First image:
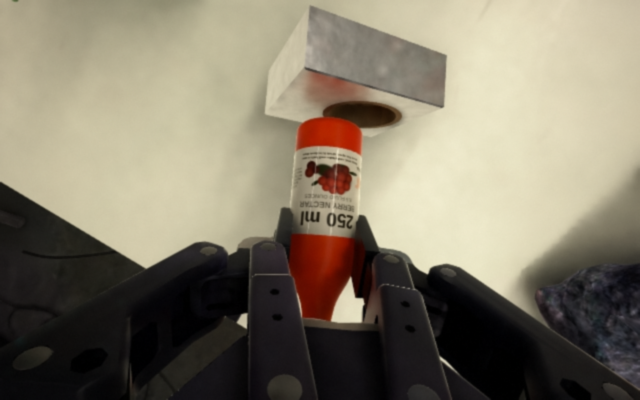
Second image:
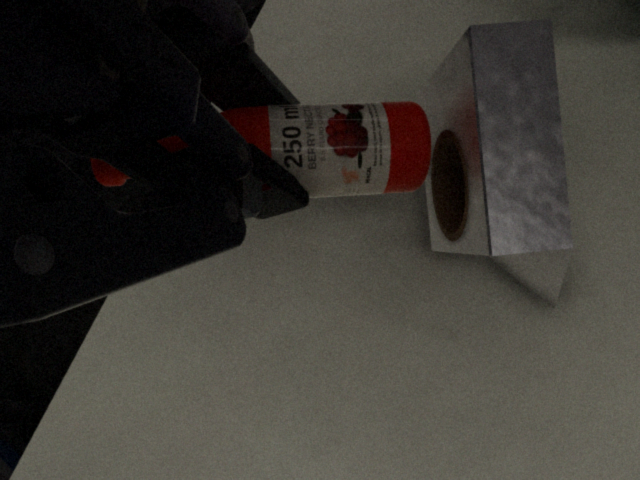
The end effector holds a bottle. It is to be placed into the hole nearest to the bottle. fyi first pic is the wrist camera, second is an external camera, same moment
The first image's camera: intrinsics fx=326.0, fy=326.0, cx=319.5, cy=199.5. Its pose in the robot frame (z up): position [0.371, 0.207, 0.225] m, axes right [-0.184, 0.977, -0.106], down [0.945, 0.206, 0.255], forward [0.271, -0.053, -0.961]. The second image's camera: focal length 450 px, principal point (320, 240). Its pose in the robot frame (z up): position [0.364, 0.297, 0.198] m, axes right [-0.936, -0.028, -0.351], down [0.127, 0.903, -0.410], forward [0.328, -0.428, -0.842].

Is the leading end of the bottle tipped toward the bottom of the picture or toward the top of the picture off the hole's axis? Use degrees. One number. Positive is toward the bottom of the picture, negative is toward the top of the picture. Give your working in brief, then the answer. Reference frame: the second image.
Leading end at (418, 147)
50 mm back along its center line: (279, 153)
If it were straight, that would be at (279, 159)
The difference has a component of 5.4 px toward the top of the picture
At about 2.9 px/mm, that's 5.4 / 2.9 = 1.9 mm
Its tail end leans asin(1.9 / 50) = 2° that way, so its leading end points toward the bottom of the picture
Final answer: 2
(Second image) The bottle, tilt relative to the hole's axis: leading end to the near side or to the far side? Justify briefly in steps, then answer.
If it were straight, the bottle would be seen about 75° from end-on
It's seen about 70° from end-on
Its tail end leans 75 - 70 = 5° to the near side, so its leading end points to the far side
Final answer: Far side
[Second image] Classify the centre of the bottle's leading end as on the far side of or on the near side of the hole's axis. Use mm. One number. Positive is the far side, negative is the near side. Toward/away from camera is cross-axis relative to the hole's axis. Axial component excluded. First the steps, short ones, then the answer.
The second image: leading end at (418, 147), hole at (447, 186)
The first image: leading end at (330, 128), hole at (361, 116)
Let g be the gap along the axis, d the offset away from the second image's camera, and s the offset downward in the second image
s ≈ -14.8 mm
In the second image it looks 9.3 mm out along the axis: 0.95 g + 0.31 d + 0.01 s = 9.3
In the first image it looks -14.8 mm across the axis (right is positive): -0.6 d + 0.8 s = -14.8
Solving: g = 8.3 mm, d = 4.9 mm
Final answer: 4.9
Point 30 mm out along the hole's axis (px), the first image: (357, 175)
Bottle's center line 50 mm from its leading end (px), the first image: (323, 230)
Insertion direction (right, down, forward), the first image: [0.08, -0.99, 0.08]
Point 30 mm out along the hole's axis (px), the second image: (363, 194)
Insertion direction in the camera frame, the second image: [0.99, -0.10, 0.04]
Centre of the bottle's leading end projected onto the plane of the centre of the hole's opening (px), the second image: (441, 145)
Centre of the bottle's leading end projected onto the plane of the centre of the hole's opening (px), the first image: (331, 111)
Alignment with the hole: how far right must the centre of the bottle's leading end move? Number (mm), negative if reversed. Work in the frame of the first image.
15.1
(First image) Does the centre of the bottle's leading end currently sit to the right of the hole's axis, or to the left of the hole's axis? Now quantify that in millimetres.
Left, 15.1 mm
